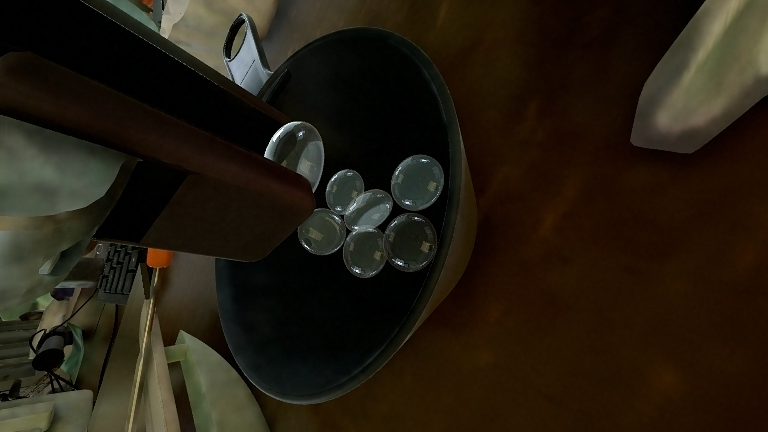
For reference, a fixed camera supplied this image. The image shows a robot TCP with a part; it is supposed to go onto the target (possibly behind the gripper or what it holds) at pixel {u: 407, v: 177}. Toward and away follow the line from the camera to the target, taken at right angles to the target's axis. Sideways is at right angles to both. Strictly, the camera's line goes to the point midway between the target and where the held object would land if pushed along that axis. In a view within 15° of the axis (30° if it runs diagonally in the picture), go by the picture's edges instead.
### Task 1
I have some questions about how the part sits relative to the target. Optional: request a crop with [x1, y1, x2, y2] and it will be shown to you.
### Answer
[220, 50, 460, 290]
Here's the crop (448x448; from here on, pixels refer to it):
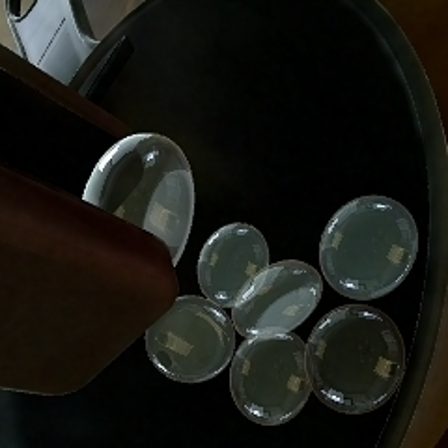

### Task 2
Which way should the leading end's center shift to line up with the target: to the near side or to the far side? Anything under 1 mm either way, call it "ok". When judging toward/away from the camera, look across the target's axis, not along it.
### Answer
near side

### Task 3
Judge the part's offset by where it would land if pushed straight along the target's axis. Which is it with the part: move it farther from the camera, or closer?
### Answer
Move it closer to the camera, 1.6 mm.

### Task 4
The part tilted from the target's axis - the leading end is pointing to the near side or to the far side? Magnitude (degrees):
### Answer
near side, 8 degrees

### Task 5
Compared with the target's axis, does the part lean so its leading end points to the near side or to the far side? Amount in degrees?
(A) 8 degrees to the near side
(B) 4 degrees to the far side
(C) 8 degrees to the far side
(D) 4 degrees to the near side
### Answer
A

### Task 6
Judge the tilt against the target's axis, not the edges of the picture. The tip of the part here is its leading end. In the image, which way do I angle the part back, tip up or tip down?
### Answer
Tip down

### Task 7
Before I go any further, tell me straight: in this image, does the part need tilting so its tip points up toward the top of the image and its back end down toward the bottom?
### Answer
No
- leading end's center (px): [164, 223]
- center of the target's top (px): [350, 237]
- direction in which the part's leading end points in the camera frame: [0.73, 0.14, 0.67]
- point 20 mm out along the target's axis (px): [274, 193]
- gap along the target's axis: 32.8 mm
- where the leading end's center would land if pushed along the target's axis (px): [318, 285]
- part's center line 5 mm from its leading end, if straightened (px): [128, 208]
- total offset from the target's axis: 9.8 mm
